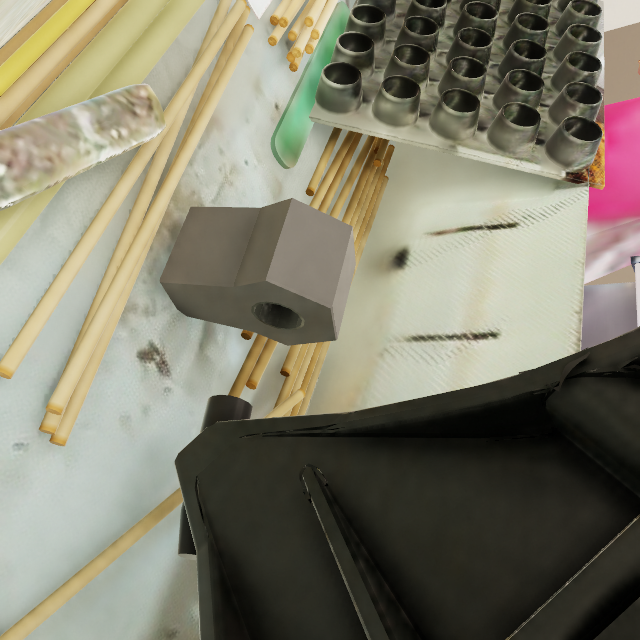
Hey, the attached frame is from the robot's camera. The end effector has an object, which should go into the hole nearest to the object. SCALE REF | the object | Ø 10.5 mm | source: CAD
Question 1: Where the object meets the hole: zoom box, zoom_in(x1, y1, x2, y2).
zoom_in(140, 220, 350, 430)
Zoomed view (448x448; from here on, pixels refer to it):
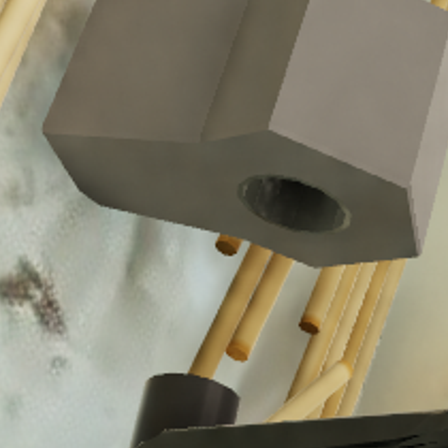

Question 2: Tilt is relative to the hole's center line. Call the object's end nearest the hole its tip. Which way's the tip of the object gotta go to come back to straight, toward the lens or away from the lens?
Toward

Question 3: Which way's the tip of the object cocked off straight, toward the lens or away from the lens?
Away

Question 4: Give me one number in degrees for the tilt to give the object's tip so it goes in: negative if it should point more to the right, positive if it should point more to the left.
-5°
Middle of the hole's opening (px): (294, 205)
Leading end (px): (192, 393)
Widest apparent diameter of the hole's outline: 105 px
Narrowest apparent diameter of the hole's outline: 47 px
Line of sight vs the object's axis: 68 degrees
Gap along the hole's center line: 25 mm
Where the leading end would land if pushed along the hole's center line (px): (255, 197)
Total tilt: 7 degrees
